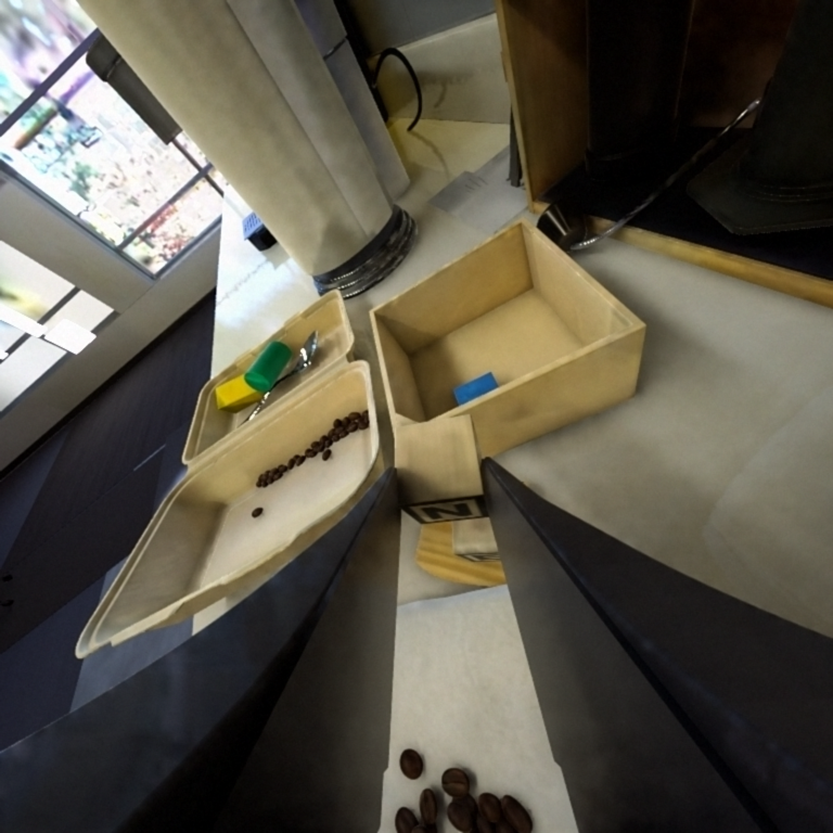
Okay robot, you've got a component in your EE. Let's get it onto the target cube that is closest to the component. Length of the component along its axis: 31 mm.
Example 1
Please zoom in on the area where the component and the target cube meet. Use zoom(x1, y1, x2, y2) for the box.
zoom(390, 410, 570, 590)
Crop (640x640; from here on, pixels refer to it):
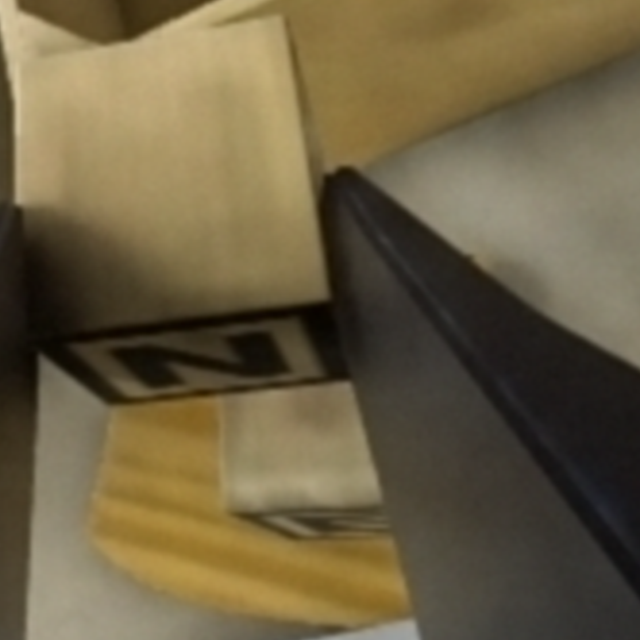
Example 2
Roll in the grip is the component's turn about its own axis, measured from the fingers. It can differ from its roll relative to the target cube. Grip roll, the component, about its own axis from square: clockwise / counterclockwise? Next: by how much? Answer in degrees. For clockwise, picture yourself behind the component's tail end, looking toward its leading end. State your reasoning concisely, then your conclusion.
Across its leading end, its midline runs from [100, 283] to [339, 251]
Square in the fingers, that would run from [100, 285] to [339, 249]
So it's rolled about 1° clockwise
Final answer: clockwise, 1°
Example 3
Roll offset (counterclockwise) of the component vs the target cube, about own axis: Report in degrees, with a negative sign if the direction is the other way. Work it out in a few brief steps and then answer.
Across its leading end, its midline runs from [100, 283] to [339, 251]
Matched to the target cube, that would run from [99, 276] to [340, 258]
So it's rolled about 3° counterclockwise
Final answer: 3
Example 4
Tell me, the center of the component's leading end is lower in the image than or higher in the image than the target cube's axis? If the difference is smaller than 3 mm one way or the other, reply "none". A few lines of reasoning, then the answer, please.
Leading end at [217, 268], target cube at [314, 395]
Gap along the axis ≈ 33.2 mm
Pushed straight on, it lands at [301, 338]
Its miss has a component of 57.6 px up in the image
Scale that way ≈ 7.28 px/mm
Offset = 57.6 / 7.28 = 7.9 mm
Final answer: higher
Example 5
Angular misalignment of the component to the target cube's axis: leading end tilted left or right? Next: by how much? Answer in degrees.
left, 11°
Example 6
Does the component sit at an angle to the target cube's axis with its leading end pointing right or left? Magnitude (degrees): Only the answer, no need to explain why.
left, 11°
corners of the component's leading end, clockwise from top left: [94, 172], [320, 137], [361, 381], [105, 409]
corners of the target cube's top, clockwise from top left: [211, 304], [407, 278], [438, 504], [220, 514]
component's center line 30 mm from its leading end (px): [162, 169]
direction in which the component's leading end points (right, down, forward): [0.27, 0.50, 0.82]
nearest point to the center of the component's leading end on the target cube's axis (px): [230, 333]
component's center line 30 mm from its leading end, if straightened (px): [106, 175]
